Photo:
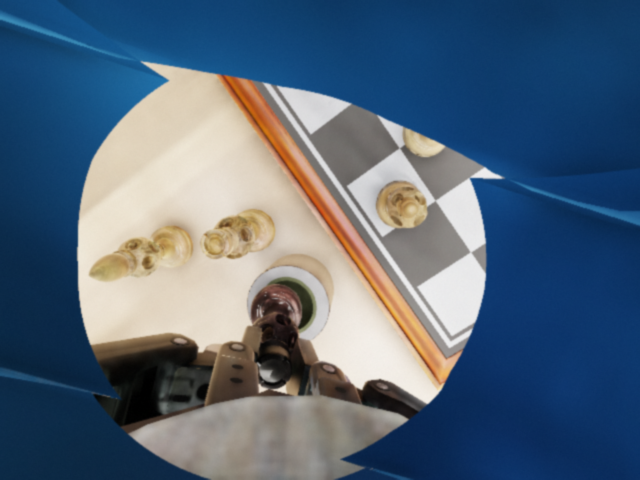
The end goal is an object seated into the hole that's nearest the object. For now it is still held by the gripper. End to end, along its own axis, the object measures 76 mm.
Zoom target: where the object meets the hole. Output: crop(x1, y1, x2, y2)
crop(190, 240, 370, 420)
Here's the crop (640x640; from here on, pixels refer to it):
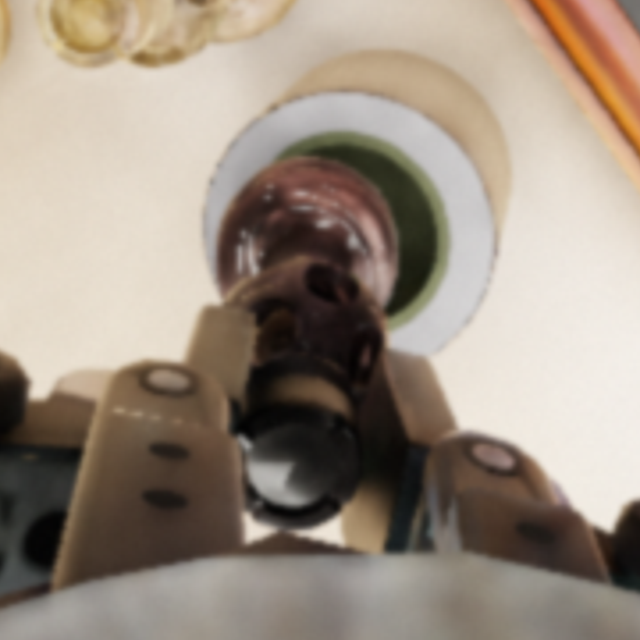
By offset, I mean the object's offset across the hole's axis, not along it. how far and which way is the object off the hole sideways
5.6 mm left
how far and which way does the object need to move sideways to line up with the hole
5.6 mm right
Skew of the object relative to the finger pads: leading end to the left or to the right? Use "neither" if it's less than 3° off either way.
neither
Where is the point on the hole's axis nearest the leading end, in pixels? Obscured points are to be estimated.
(341, 246)
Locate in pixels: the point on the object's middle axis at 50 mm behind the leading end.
(303, 362)
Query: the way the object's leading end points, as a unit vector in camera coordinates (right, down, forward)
[-0.10, -0.15, 0.98]
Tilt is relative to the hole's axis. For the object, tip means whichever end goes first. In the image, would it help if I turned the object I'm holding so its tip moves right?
Yes
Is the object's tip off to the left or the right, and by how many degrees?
The left, 11°
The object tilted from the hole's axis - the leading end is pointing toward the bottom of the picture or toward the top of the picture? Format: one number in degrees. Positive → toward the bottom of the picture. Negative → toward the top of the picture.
0
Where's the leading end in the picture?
(308, 243)
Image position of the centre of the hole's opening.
(347, 236)
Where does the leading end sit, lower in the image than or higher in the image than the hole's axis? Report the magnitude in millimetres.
higher, 0.4 mm
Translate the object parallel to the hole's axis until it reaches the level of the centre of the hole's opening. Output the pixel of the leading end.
(315, 233)
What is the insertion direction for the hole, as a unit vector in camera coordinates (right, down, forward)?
[0.10, -0.14, 0.99]
